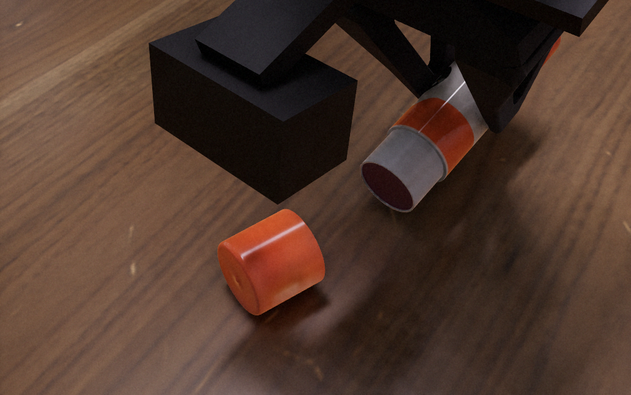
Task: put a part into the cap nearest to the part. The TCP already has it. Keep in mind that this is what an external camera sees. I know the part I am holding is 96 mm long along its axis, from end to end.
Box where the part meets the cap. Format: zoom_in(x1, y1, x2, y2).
zoom_in(170, 0, 560, 390)
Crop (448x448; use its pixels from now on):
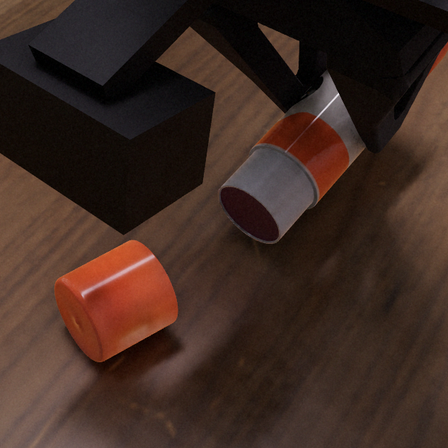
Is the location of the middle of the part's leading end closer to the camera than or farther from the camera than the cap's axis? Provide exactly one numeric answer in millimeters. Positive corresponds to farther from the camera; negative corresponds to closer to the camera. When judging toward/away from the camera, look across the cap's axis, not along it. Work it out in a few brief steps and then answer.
Leading end at (248, 215), cap at (150, 281)
Gap along the axis ≈ 37.1 mm
Pushed straight in, it lands at (149, 267)
Its miss has a component of 5.9 px closer to the camera
Scale that way ≈ 1.29 px/mm
Offset = 5.9 / 1.29 = 4.6 mm
Answer: -4.6
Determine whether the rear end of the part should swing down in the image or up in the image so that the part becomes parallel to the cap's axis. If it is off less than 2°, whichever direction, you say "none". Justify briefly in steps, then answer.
Leading end at (248, 215)
50 mm back along its center line: (340, 114)
If it were straight, that would be at (362, 154)
The difference has a component of 45.5 px up in the image
At about 3.01 px/mm, that's 45.5 / 3.01 = 15.1 mm
Its rear end leans asin(15.1 / 50) = 18° that way, so its leading end points down in the image
Answer: down
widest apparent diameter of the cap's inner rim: 86 px
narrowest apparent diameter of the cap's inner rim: 32 px
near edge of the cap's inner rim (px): (165, 274)
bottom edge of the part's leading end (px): (275, 243)
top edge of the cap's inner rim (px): (130, 243)
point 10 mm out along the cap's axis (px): (178, 267)
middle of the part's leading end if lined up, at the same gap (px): (247, 229)
